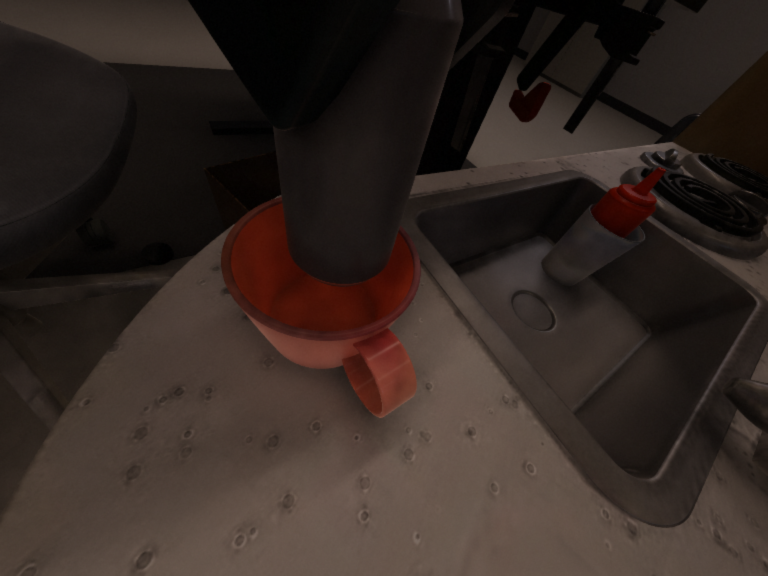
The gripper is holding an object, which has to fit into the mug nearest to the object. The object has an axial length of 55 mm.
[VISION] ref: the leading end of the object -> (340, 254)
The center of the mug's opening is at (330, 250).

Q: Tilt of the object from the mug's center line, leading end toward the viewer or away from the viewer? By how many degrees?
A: Toward, 1.5°
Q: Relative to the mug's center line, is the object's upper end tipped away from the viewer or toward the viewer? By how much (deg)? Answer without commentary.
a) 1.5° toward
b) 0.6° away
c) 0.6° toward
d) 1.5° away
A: d
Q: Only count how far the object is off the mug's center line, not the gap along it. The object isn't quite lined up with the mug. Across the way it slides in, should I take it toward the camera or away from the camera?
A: away
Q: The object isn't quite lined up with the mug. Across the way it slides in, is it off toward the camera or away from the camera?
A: toward
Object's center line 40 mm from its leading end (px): (356, 90)
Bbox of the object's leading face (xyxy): [295, 226, 382, 288]
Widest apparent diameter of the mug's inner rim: 185 px
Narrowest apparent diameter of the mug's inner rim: 134 px
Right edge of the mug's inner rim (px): (414, 260)
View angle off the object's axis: 44.5°
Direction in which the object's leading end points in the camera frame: [-0.20, 0.60, 0.77]
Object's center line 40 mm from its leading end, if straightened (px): (359, 94)
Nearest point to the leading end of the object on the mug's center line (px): (330, 247)
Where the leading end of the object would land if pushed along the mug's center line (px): (339, 257)
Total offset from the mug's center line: 3.9 mm
